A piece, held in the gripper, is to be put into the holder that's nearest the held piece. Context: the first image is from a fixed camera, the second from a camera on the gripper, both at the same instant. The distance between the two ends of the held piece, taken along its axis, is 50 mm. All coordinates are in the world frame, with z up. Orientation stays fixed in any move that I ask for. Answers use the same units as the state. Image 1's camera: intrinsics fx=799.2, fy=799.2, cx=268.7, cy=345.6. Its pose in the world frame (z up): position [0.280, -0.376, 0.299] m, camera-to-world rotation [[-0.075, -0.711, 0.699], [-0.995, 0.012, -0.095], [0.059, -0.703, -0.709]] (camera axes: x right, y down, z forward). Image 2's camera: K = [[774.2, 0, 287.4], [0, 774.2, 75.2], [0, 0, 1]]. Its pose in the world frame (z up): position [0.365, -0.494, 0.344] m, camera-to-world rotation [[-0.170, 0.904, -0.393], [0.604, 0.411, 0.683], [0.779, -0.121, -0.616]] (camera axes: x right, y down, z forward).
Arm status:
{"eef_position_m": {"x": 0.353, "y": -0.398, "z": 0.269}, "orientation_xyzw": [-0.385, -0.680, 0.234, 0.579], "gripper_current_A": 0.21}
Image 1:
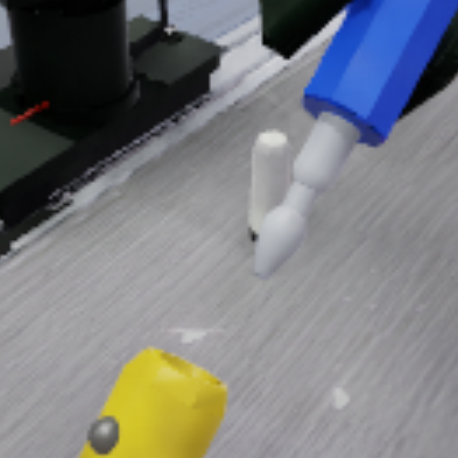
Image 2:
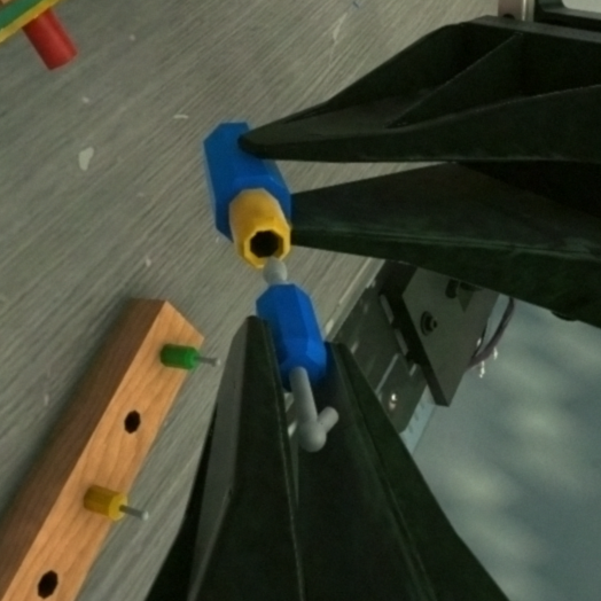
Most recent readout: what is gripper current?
0.21 A
